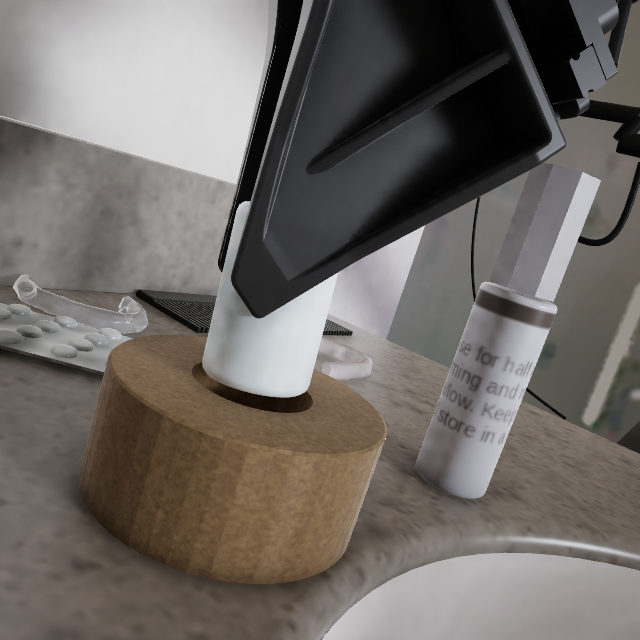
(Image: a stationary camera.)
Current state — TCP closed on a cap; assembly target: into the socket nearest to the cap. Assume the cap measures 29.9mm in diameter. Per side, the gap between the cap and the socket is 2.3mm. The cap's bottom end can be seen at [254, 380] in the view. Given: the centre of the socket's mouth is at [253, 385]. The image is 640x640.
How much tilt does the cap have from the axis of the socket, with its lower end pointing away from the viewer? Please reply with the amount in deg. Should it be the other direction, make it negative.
-3
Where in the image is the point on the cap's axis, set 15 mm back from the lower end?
[267, 328]
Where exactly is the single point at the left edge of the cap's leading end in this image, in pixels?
[201, 368]
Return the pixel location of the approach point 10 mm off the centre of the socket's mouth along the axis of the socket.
[263, 351]
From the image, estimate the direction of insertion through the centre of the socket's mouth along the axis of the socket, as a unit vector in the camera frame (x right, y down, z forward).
[-0.30, 0.94, 0.19]
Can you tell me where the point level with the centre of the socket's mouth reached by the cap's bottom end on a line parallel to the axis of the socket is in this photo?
[252, 385]
